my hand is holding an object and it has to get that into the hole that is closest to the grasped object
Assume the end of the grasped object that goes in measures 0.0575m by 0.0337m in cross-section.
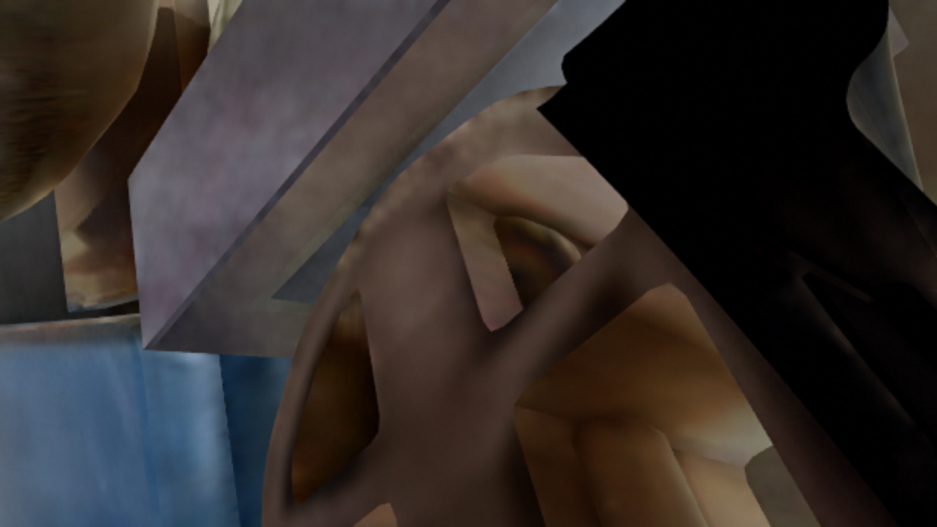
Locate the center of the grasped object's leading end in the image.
(497, 240)
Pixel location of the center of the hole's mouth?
(517, 192)
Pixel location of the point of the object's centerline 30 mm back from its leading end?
(576, 458)
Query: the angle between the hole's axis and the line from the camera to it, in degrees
57 deg
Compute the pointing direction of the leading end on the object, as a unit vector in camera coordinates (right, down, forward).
[-0.23, -0.72, 0.65]
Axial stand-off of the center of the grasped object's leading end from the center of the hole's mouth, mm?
5.6 mm
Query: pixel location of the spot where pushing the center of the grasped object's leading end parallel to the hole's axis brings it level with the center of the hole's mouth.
(483, 205)
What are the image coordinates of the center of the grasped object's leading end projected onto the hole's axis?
(532, 227)
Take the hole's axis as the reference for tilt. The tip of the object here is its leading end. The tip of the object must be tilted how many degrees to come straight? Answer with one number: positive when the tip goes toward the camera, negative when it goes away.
+13°
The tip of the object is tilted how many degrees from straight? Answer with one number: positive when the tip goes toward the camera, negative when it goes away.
-13°
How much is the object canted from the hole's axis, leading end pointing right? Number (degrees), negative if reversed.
1
